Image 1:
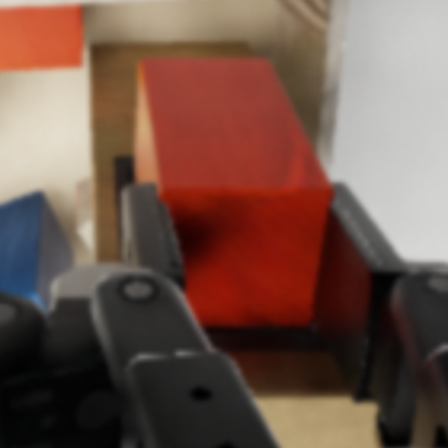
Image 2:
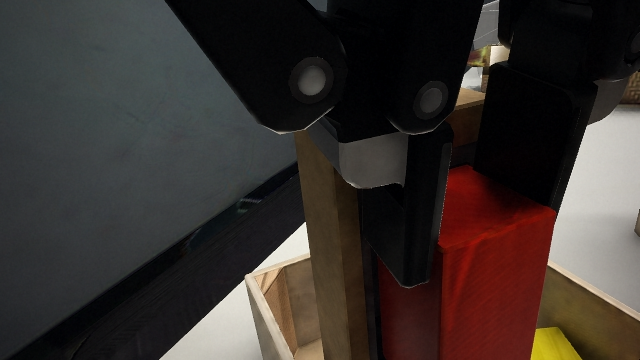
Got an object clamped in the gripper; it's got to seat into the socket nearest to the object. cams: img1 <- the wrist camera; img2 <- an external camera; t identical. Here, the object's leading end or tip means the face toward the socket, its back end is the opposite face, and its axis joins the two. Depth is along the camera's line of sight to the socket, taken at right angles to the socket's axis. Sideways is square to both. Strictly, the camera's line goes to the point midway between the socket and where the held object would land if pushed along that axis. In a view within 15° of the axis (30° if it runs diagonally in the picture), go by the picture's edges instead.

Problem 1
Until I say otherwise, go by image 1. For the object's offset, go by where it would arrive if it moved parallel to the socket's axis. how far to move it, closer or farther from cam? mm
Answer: farther, 1.8 mm

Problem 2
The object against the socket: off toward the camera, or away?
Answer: toward the camera

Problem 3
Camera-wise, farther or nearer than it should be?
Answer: Nearer

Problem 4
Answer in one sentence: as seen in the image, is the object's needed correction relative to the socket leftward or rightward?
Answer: Its needed correction is leftward.

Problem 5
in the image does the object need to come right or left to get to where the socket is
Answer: left

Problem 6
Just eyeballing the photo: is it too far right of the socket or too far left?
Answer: It's too far right.
